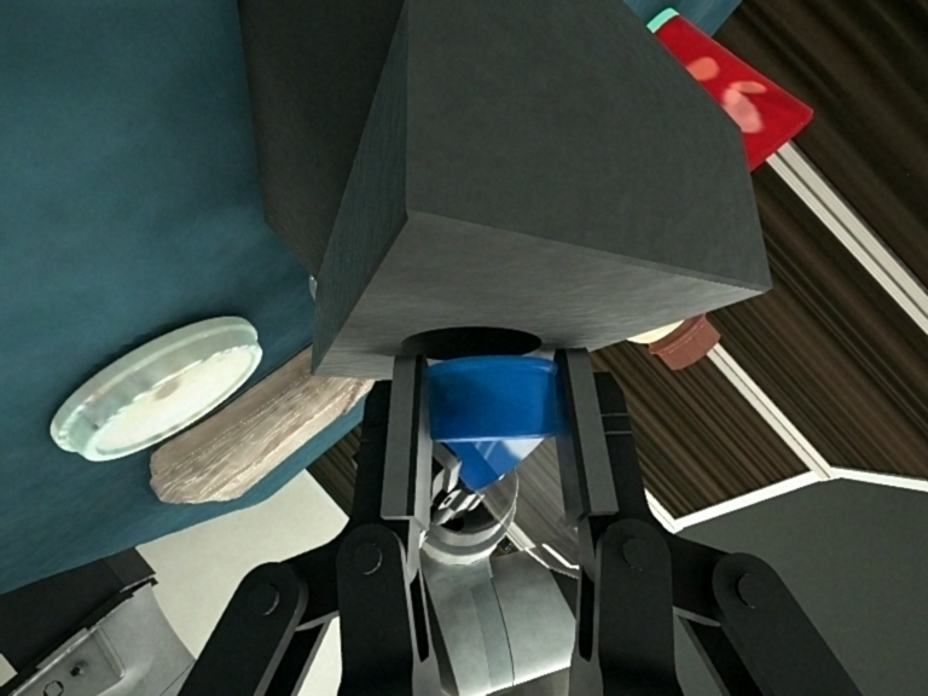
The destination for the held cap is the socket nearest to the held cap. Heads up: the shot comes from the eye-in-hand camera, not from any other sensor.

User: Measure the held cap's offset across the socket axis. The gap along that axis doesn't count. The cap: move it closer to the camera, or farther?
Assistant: Closer

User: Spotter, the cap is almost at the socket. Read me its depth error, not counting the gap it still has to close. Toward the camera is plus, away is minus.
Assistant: -2.1 mm

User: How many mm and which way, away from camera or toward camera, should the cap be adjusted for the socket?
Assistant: 2.1 mm toward the camera.

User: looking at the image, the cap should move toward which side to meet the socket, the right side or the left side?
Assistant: the left side

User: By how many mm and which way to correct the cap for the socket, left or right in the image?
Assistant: 4.7 mm left
